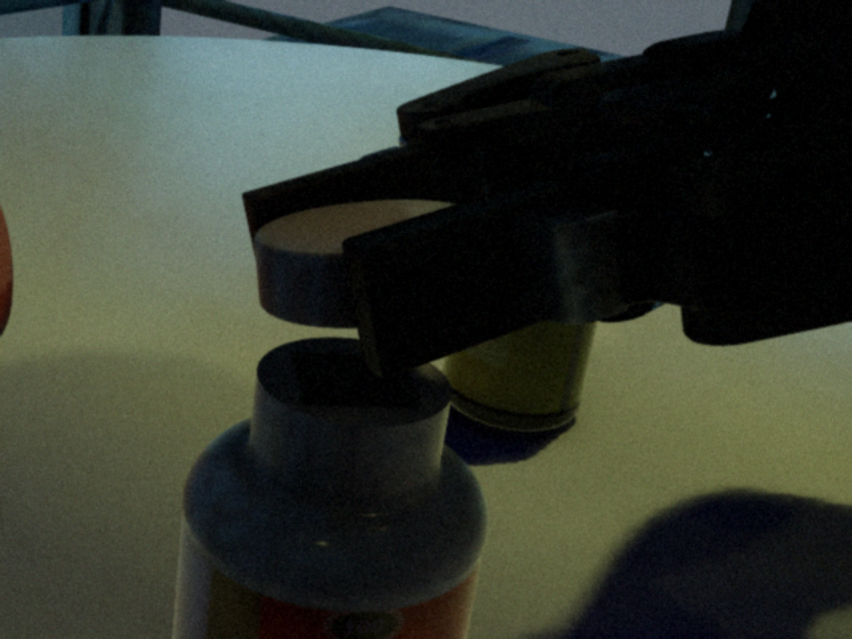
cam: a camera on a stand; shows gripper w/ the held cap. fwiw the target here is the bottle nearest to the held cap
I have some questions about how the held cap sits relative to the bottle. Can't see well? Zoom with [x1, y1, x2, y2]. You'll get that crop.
[200, 190, 590, 580]
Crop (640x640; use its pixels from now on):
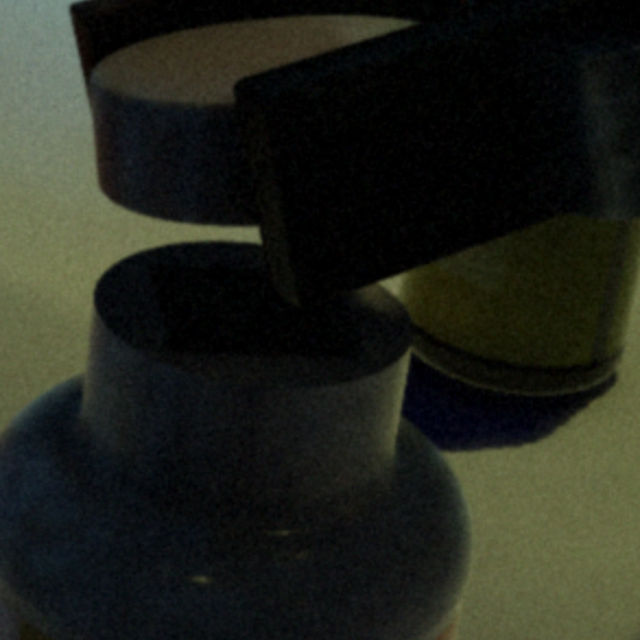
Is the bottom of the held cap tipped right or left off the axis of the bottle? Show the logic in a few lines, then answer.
Bottom at [289, 169]
10 mm back along its center line: [282, 76]
If it were straight, that would be at [302, 80]
The difference has a component of 20.0 px left
At about 9.68 px/mm, that's 20.0 / 9.68 = 2.1 mm
Its top leans asin(2.1 / 10) = 12° that way, so its bottom points right
So: Right
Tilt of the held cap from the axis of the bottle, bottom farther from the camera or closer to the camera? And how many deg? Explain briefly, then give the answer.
If it were straight, the held cap would be seen about 68° from end-on
It's seen about 74° from end-on
Its top leans 74 - 68 = 6° farther from the camera, so its bottom points closer to the camera
So: 6° closer
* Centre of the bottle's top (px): [254, 309]
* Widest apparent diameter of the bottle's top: 323 px
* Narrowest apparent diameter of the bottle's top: 141 px
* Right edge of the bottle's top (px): [414, 331]
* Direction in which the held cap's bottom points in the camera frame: [0.06, 0.95, 0.30]
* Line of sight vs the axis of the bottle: 64°
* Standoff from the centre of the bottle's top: 16.5 mm
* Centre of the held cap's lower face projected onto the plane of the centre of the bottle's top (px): [269, 309]
